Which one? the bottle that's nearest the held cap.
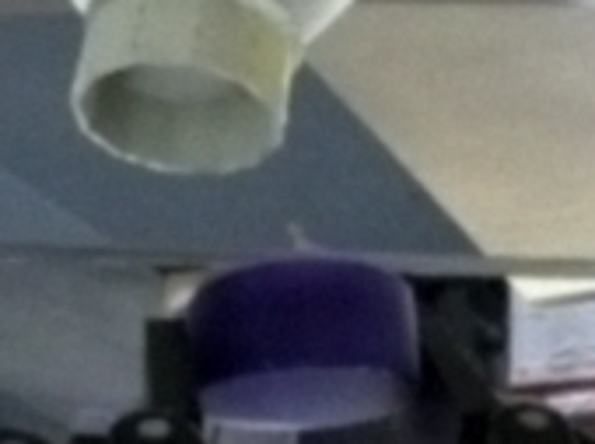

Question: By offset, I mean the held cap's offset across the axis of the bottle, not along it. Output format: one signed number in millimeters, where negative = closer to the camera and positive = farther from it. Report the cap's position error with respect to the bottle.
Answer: 19.9

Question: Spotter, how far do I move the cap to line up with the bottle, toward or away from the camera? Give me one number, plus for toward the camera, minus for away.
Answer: +19.9 mm

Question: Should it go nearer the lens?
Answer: Yes

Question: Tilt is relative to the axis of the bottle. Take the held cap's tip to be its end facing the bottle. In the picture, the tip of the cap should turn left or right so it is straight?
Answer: right

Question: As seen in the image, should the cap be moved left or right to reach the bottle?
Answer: Left

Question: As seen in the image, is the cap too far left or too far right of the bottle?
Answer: Too far right
